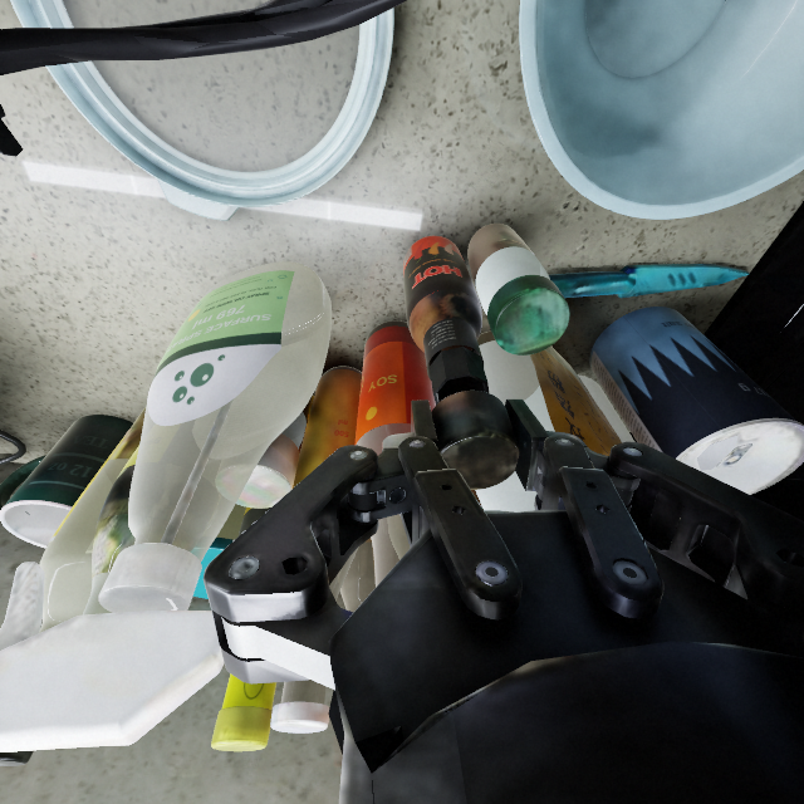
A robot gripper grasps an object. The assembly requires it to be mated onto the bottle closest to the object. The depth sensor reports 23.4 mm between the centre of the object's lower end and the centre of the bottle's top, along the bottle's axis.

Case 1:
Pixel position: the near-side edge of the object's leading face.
(461, 390)

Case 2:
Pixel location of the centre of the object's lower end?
(467, 420)

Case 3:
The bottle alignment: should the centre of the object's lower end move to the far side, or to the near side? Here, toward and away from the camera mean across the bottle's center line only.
Far side

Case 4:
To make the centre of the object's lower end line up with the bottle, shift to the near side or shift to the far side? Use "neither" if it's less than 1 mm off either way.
Far side

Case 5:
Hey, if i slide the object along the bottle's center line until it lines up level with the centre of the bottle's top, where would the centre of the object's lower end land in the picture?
(459, 385)

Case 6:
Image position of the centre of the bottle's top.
(461, 396)

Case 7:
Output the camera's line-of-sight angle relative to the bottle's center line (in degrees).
43 deg

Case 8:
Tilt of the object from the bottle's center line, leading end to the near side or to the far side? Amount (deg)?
Far side, 2 deg

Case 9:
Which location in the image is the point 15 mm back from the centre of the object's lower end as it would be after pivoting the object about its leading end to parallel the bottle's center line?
(473, 446)

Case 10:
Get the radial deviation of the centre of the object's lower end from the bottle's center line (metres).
0.0069 m
